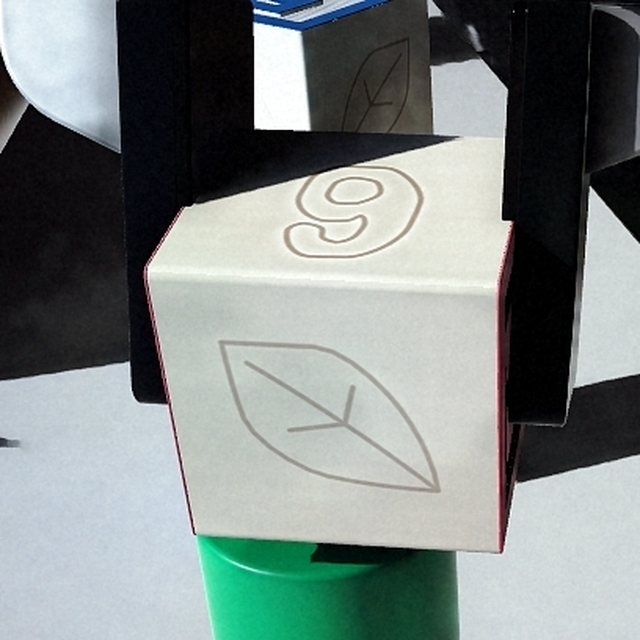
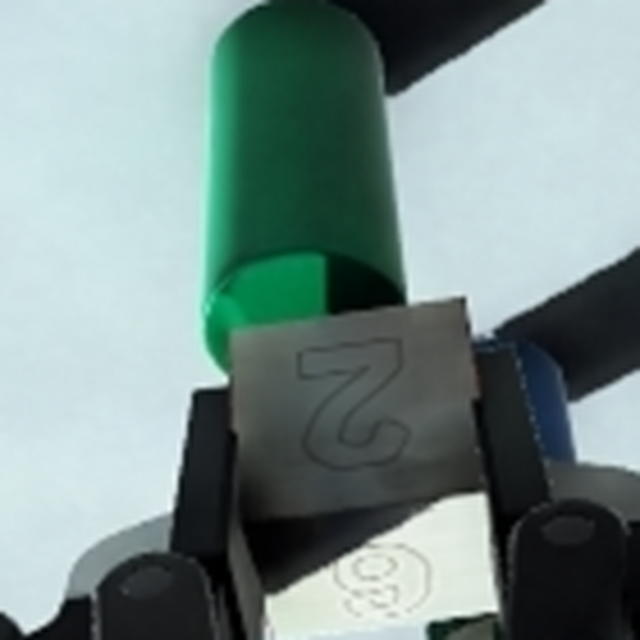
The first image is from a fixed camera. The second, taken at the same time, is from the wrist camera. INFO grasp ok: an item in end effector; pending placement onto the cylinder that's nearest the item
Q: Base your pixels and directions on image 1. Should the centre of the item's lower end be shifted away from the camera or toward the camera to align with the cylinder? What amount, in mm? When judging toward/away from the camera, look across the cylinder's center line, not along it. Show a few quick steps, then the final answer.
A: Image 1: leading end at [374, 458], cylinder at [324, 495]
Image 2: leading end at [359, 378], cylinder at [305, 330]
Let g be the gap along the axis, d the offset away from image 1's camera, and s the offset to the right in image 1
s ≈ 5.6 mm
In image 1 it looks 3.4 mm out along the axis: 0.84 g + 0.55 d - 0.01 s = 3.4
In image 2 it looks 6.6 mm out along the axis: 0.71 g - 0.66 d - 0.26 s = 6.6
Solving: g = 7.1 mm, d = -4.6 mm
So: Away, 4.6 mm
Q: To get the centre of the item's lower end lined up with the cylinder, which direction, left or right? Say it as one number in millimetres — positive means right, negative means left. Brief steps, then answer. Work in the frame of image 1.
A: Leading end at [374, 458], cylinder at [324, 495]
Gap along the axis ≈ 7.2 mm
Pushed straight on, it lands at [378, 514]
Its miss has a component of 51.9 px right
Scale that way ≈ 9.23 px/mm
Offset = 51.9 / 9.23 = 5.6 mm
So: -5.6
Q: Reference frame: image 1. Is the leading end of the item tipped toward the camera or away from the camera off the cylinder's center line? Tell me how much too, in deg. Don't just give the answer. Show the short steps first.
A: If it were straight, the item would be seen about 58° from end-on
It's seen about 53° from end-on
Its tail end leans 58 - 53 = 5° toward the camera, so its leading end points away from the camera
So: Away, 5 deg
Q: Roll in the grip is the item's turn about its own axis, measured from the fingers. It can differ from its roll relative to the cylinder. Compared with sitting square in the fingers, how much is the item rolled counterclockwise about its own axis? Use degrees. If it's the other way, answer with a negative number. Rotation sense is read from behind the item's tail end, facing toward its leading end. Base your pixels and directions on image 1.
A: 0
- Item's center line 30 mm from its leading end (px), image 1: [353, 197]
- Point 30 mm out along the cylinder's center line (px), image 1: [299, 241]
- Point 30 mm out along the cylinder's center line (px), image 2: [310, 504]
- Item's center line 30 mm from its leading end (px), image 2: [376, 571]
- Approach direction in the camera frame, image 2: [0.03, -0.67, 0.74]
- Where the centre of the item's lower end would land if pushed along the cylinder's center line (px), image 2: [356, 340]
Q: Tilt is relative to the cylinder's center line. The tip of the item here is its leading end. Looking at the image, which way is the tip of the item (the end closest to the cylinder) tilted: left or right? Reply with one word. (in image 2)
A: left
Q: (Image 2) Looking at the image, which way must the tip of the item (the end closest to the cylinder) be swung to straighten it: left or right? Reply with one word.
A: right
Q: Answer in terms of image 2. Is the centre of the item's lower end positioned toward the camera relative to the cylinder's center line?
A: No
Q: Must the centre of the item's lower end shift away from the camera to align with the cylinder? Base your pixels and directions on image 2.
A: No
